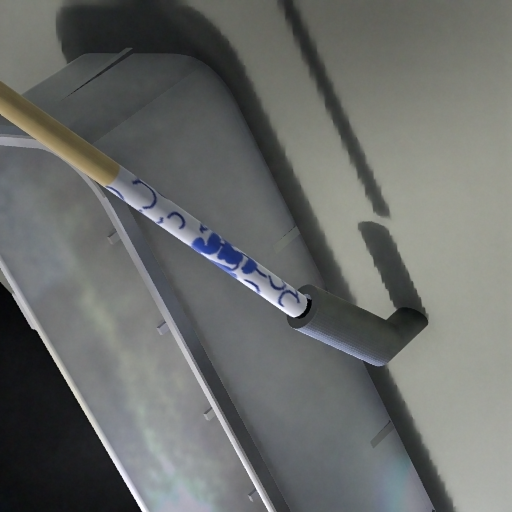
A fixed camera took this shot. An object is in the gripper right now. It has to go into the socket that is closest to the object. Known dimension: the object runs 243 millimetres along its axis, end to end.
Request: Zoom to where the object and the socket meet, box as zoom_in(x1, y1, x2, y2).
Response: zoom_in(230, 270, 360, 400)
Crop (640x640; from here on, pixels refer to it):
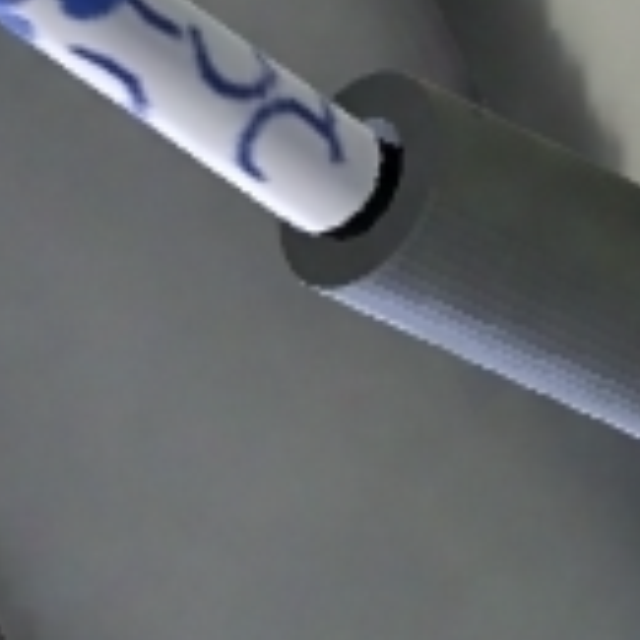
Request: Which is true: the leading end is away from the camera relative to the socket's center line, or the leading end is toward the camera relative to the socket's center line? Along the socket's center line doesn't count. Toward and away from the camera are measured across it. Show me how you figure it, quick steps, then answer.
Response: Leading end at (343, 185), socket at (357, 179)
Gap along the axis ≈ 6.8 mm
Pushed straight in, it lands at (426, 224)
Its miss has a component of 81.1 px toward the camera
Scale that way ≈ 10.28 px/mm
Offset = 81.1 / 10.28 = 7.9 mm
=> Toward
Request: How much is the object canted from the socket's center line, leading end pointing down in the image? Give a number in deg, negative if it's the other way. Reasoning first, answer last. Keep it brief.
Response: Leading end at (343, 185)
20 mm back along its center line: (110, 22)
If it were straight, that would be at (91, 68)
The difference has a component of 49.9 px up in the image
At about 17.47 px/mm, that's 49.9 / 17.47 = 2.9 mm
Its rear end leans asin(2.9 / 20) = 8° that way, so its leading end points down in the image
=> 8
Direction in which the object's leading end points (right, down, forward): [0.68, 0.48, 0.55]
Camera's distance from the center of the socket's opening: 50.0 cm
